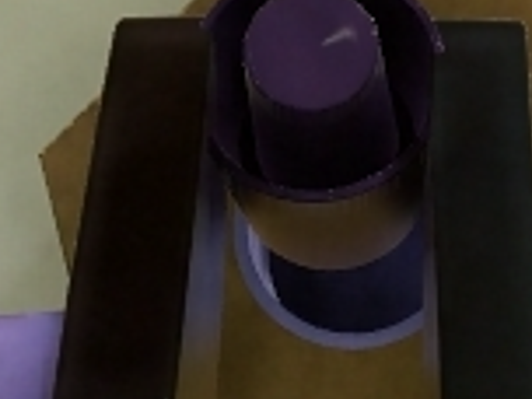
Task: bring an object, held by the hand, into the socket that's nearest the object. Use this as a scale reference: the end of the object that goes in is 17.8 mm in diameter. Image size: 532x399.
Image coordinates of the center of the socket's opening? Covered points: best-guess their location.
x=353, y=226
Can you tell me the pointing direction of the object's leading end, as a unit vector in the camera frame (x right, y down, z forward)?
[0.03, 0.40, 0.92]
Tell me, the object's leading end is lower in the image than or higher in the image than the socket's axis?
Higher
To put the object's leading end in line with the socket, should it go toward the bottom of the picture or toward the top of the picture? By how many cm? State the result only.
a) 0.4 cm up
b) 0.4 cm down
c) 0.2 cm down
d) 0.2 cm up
c
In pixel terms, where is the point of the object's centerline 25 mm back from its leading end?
x=313, y=64
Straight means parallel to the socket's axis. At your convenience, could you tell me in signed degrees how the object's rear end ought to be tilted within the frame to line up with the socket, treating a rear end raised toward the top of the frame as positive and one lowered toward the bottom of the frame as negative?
-8°
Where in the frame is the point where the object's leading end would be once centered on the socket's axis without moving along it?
x=342, y=197
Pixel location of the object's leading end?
x=333, y=178
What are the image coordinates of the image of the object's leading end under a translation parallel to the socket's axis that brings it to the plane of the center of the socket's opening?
x=345, y=208
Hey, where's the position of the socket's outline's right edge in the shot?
x=460, y=225
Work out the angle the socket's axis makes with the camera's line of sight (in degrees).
10°
